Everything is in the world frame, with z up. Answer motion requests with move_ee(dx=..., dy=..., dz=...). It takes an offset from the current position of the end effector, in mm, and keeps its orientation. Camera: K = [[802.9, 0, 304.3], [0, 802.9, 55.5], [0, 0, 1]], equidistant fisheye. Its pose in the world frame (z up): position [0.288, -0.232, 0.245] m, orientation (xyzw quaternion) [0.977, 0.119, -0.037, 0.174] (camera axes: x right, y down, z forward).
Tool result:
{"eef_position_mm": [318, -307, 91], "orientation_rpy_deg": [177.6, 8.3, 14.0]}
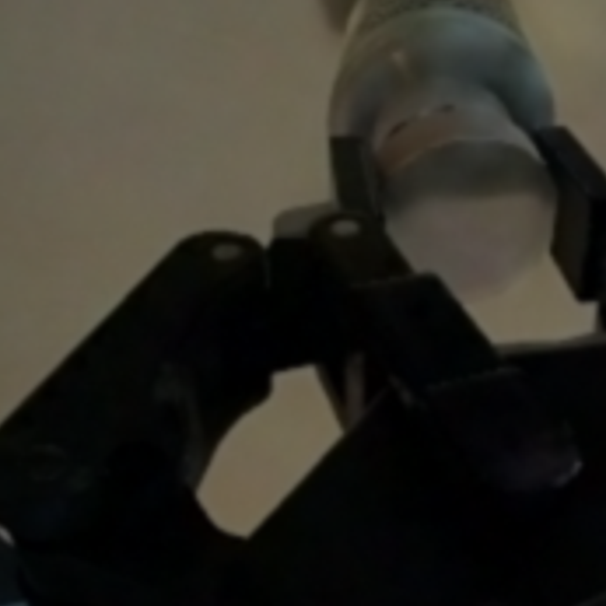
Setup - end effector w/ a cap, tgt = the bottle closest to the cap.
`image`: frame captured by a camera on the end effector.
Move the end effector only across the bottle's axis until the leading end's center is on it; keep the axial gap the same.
move_ee(dx=-1, dy=1, dz=0)
